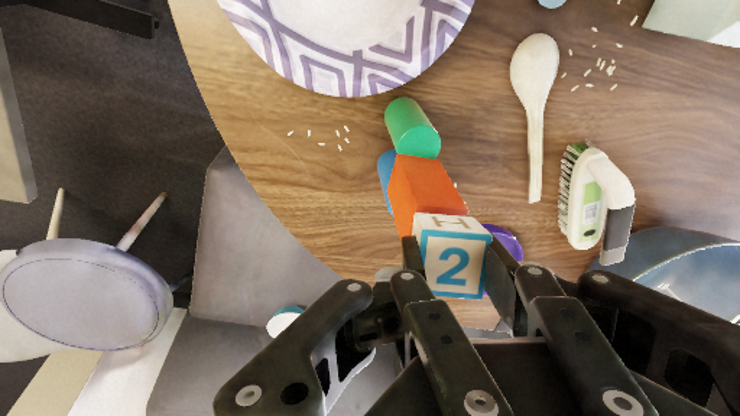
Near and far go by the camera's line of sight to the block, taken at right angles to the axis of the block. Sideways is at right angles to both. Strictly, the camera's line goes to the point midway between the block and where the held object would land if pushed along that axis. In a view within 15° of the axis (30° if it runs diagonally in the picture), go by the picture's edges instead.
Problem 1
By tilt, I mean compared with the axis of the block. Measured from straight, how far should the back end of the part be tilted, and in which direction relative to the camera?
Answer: 22°, away from the camera

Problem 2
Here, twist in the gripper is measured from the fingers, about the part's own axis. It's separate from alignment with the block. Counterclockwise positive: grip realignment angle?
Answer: +7°

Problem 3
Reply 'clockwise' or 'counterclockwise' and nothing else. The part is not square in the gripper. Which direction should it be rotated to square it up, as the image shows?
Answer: counterclockwise

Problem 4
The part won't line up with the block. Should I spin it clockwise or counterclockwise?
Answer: Spin it 7° clockwise.

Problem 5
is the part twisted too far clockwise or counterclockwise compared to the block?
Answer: counterclockwise

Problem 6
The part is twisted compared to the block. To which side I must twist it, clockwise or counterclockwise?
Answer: Clockwise
